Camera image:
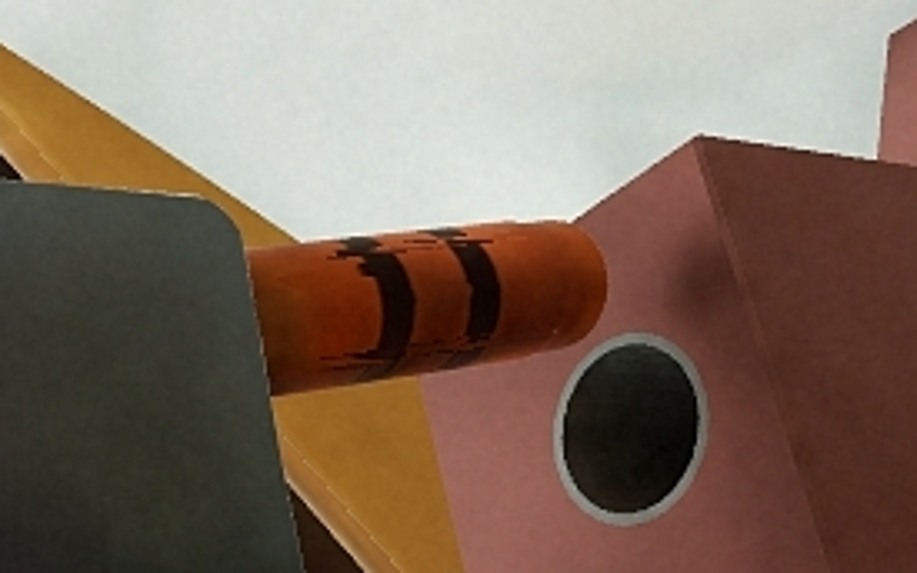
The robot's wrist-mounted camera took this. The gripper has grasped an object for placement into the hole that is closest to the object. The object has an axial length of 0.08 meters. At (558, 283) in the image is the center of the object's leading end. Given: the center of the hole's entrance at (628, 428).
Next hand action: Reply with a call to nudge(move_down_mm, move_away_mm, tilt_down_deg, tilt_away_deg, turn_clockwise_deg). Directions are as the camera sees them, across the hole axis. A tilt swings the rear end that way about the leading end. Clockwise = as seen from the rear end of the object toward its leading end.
nudge(8.4, 4.8, -9, 4, 0)
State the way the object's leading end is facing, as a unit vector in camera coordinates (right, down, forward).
[0.78, 0.01, 0.62]
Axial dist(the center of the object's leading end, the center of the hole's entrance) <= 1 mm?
no
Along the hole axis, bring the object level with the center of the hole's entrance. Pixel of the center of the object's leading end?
(687, 296)
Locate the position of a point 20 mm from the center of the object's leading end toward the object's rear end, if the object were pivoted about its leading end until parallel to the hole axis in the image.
(289, 258)
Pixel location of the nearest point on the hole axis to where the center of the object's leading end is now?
(498, 421)
